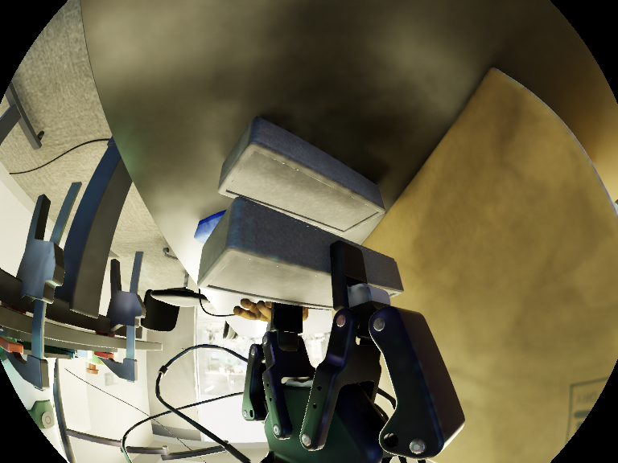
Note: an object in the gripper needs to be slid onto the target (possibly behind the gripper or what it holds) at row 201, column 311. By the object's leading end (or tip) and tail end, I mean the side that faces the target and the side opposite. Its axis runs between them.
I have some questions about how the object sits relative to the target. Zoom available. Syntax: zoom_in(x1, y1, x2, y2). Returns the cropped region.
zoom_in(140, 30, 430, 320)
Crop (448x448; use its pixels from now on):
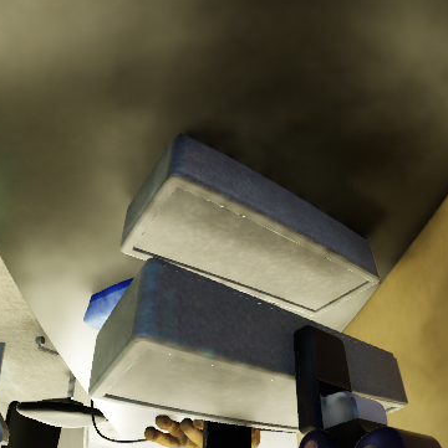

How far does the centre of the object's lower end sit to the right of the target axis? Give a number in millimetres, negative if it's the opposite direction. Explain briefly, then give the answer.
Leading end at [265, 344], target at [265, 265]
Gap along the axis ≈ 39.9 mm
Pushed straight on, it lands at [257, 266]
Its miss has a component of 7.6 px left
Scale that way ≈ 2.13 px/mm
Offset = 7.6 / 2.13 = 3.6 mm
Answer: -3.6

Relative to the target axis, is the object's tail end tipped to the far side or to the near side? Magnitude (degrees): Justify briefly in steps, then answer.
If it were straight, the object would be seen about 68° from end-on
It's seen about 62° from end-on
Its tail end leans 68 - 62 = 6° to the near side, so its leading end points to the far side
Answer: 6 degrees to the near side

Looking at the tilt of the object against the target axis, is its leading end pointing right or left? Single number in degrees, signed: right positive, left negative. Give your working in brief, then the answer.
Leading end at [265, 344]
20 mm back along its center line: [269, 389]
If it were straight, that would be at [269, 390]
The difference has a component of 0.3 px right
At about 2.54 px/mm, that's 0.3 / 2.54 = 0.1 mm
Its tail end leans asin(0.1 / 20) = 0° that way
Answer: 0
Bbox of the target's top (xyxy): [115, 170, 384, 318]
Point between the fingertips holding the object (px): [267, 356]
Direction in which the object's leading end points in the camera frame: [-0.08, -0.83, 0.55]
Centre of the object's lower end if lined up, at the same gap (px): [273, 343]
